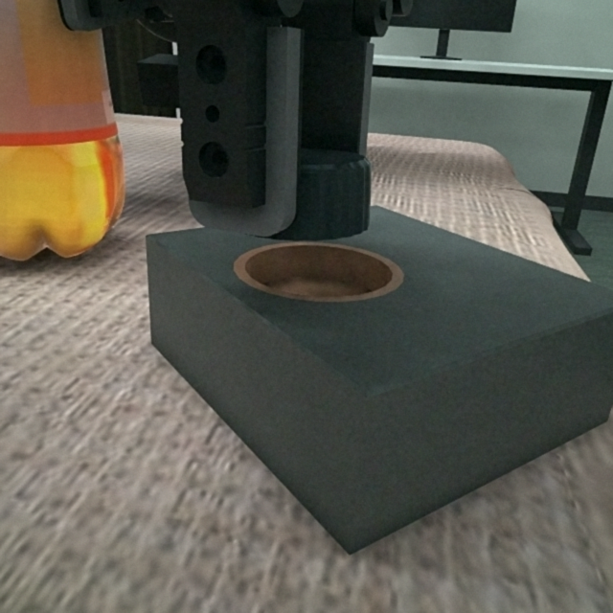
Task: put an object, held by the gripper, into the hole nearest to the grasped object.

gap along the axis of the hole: 12.0 mm
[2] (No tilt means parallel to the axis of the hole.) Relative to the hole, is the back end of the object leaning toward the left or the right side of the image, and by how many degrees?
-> Toward the left side, 2.3 degrees
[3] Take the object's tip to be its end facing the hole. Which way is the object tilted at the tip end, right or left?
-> Right
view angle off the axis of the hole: 70.1°
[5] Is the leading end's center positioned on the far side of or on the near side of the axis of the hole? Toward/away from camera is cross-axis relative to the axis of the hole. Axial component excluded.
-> near side
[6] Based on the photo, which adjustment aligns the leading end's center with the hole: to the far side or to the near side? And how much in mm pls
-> 3.8 mm to the far side
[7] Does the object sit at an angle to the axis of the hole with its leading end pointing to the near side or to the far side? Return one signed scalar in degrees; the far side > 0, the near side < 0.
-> -2.7
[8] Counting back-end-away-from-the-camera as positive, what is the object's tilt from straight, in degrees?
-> 2.7 degrees
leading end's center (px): (300, 223)
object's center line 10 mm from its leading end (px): (300, 179)
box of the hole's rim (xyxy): [245, 245, 392, 296]
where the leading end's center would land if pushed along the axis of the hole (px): (297, 272)
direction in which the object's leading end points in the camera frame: [-0.02, 0.93, 0.36]
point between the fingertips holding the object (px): (285, 182)
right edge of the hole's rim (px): (392, 272)
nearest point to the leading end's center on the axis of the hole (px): (321, 220)
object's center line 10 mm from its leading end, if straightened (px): (302, 180)
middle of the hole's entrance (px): (318, 268)
